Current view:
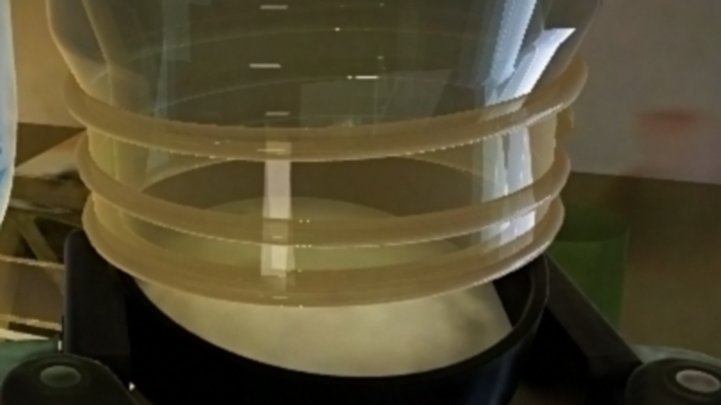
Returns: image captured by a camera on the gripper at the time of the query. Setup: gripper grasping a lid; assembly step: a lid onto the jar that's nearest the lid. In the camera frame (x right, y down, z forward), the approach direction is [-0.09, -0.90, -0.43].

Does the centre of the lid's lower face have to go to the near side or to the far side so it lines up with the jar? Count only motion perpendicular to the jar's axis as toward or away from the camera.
near side
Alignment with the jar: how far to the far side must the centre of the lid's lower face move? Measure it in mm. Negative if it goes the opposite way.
-27.3
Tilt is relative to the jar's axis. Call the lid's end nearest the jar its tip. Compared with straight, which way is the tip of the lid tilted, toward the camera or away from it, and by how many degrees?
Toward the camera, 13°
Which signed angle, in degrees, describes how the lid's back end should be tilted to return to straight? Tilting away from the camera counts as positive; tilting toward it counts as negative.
-13°
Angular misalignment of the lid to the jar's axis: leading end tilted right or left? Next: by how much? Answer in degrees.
right, 9°
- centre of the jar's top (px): (315, 218)
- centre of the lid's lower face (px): (326, 241)
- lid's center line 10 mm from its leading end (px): (314, 307)
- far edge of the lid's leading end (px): (331, 132)
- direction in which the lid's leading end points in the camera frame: [0.03, -0.77, -0.63]
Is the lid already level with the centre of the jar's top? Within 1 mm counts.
no
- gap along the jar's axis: 13.6 mm
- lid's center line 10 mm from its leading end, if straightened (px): (326, 318)
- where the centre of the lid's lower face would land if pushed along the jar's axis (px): (325, 131)
